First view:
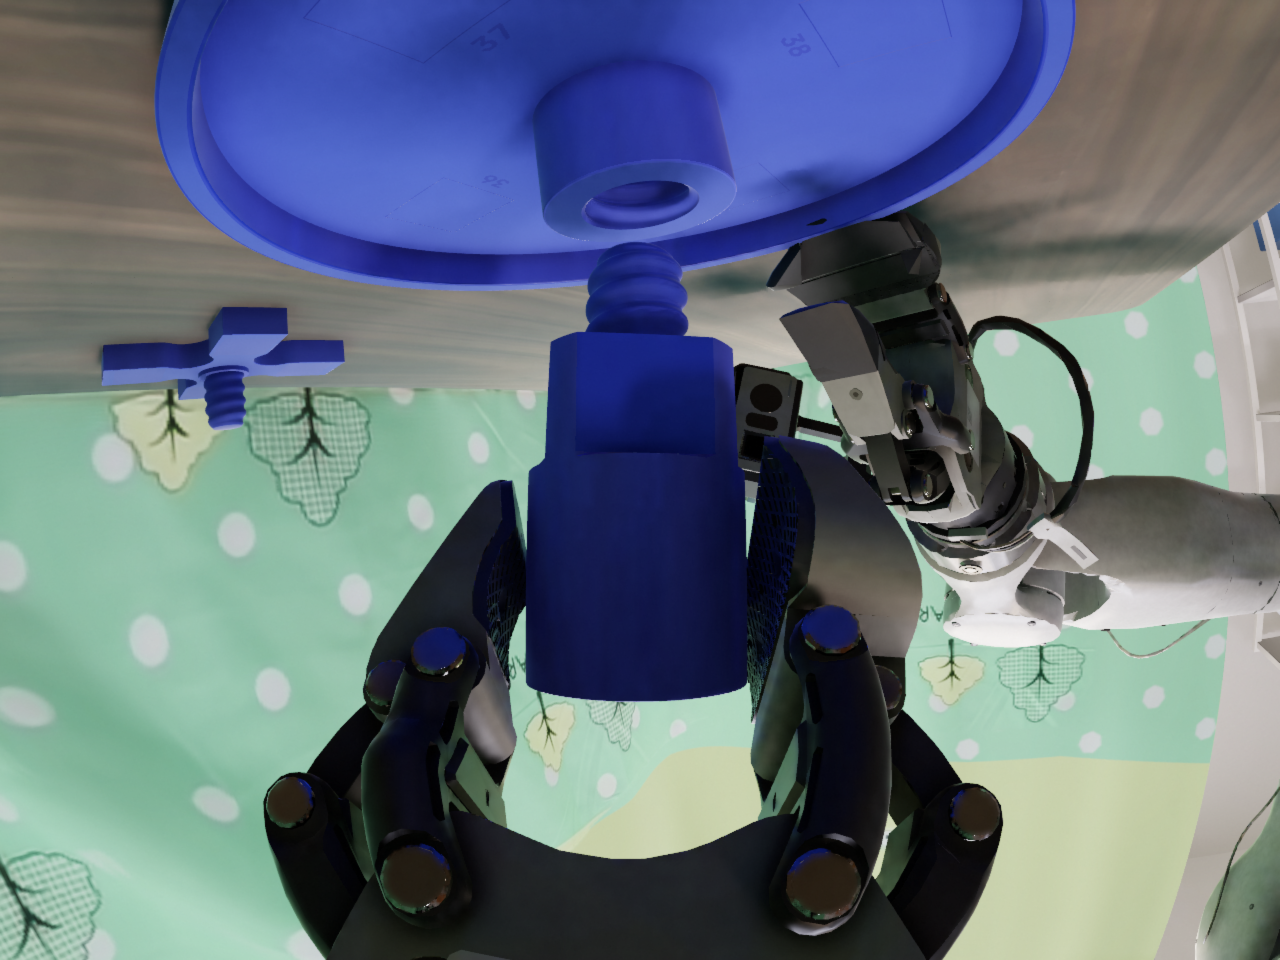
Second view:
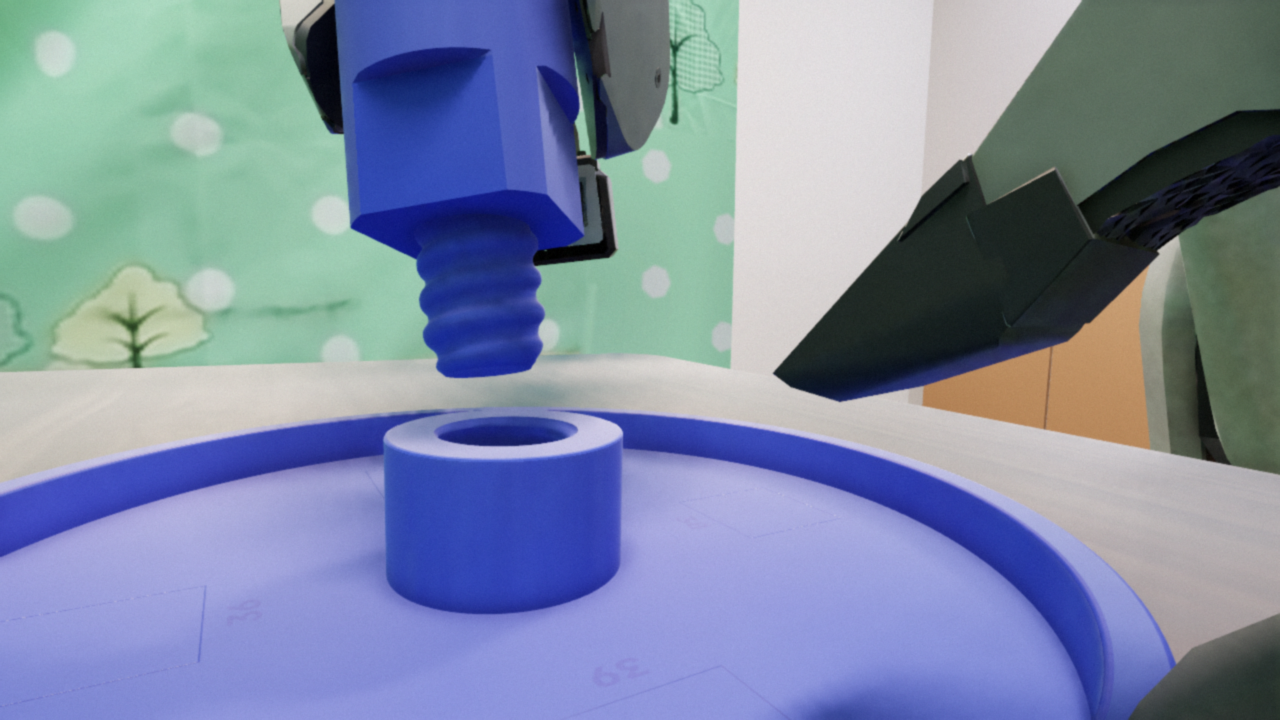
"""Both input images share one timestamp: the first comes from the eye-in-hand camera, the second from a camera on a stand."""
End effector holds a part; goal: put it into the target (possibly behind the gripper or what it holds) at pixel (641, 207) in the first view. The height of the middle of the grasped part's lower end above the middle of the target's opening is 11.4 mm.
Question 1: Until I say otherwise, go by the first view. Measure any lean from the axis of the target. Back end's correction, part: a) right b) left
a
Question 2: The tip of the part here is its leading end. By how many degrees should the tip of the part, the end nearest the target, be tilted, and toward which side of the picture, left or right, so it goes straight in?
7° to the left
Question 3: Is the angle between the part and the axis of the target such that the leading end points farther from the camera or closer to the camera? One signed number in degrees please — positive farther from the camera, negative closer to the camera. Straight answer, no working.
12
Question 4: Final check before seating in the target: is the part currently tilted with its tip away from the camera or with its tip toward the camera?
It is tilted with its tip 12° away from the camera.
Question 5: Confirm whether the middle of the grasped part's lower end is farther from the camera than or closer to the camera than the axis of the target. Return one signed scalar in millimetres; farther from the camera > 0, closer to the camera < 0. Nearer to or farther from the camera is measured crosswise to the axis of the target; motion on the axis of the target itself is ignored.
3.5
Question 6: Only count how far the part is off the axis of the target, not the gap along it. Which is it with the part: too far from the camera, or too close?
Too far from the camera, 3.5 mm.
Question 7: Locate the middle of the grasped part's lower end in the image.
(636, 260)
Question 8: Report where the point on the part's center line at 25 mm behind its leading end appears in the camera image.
(636, 362)
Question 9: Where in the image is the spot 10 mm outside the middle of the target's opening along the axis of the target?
(648, 247)
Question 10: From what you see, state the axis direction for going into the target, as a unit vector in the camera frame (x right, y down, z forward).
[-0.14, -0.99, -0.02]
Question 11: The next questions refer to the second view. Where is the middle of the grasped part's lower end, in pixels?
(488, 372)
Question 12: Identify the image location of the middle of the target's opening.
(507, 430)
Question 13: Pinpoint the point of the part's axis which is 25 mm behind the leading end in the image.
(476, 237)
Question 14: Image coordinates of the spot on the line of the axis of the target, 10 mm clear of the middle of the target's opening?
(507, 377)
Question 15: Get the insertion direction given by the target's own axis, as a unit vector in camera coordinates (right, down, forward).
[-0.02, 0.99, 0.11]
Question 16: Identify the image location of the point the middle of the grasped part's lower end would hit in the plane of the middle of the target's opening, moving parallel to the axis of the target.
(488, 434)
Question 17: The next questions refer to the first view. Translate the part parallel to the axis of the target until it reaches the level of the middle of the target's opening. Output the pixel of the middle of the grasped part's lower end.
(629, 215)
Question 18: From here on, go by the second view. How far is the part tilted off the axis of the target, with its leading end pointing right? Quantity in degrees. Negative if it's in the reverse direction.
5
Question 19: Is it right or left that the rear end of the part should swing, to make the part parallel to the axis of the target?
Right
